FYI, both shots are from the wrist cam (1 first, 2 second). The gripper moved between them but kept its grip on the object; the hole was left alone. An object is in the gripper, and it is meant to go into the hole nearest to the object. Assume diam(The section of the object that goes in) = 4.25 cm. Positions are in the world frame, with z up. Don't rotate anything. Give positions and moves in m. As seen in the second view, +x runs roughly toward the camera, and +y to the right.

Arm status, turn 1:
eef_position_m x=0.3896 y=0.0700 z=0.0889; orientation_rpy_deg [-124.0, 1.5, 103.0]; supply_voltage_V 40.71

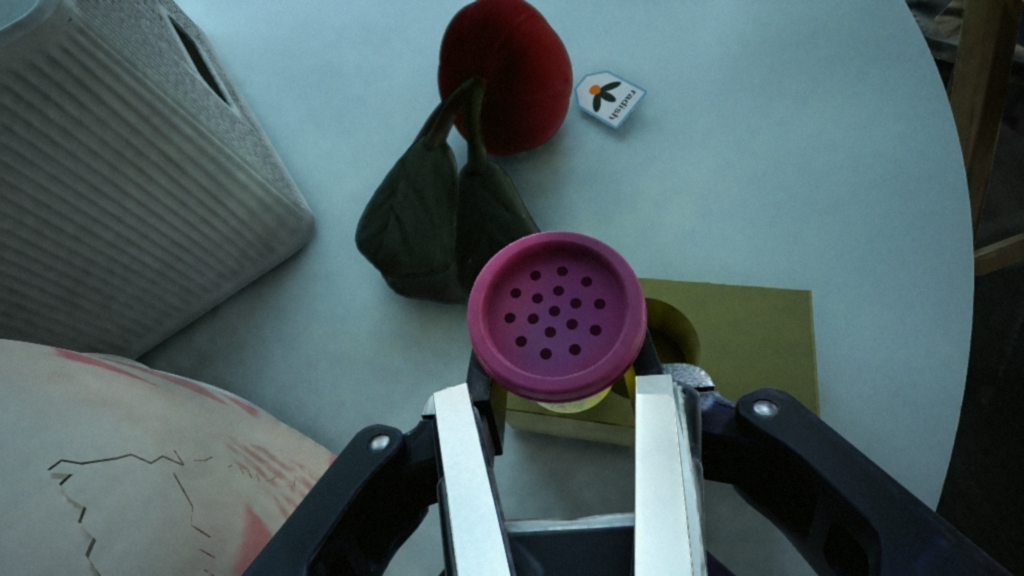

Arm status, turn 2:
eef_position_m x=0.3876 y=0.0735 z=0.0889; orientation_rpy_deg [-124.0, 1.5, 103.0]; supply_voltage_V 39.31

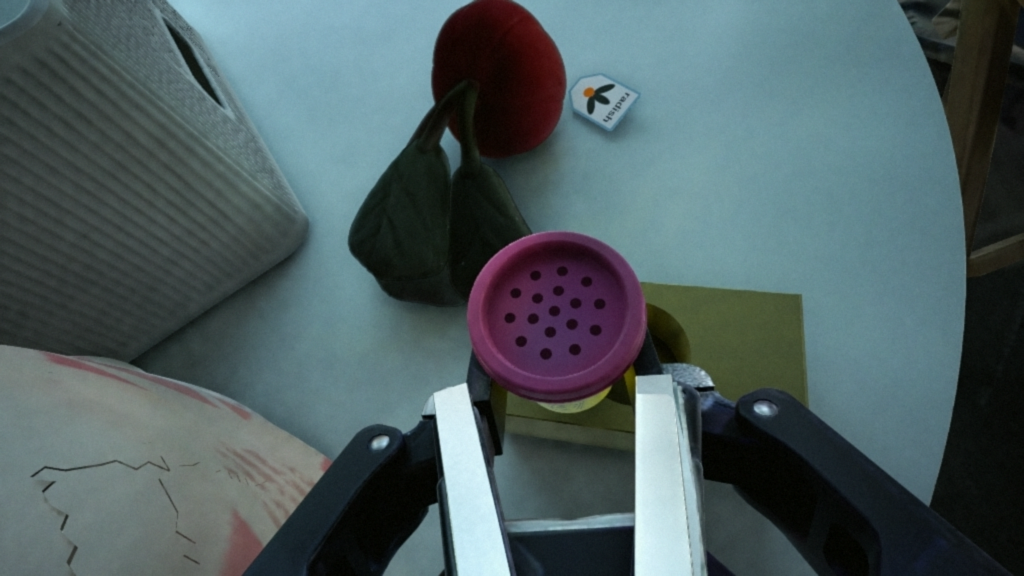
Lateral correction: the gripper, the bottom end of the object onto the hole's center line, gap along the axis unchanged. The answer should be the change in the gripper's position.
x=-0.0121 y=0.0242 z=0.0000
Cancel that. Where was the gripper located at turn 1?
x=0.3896 y=0.0700 z=0.0889
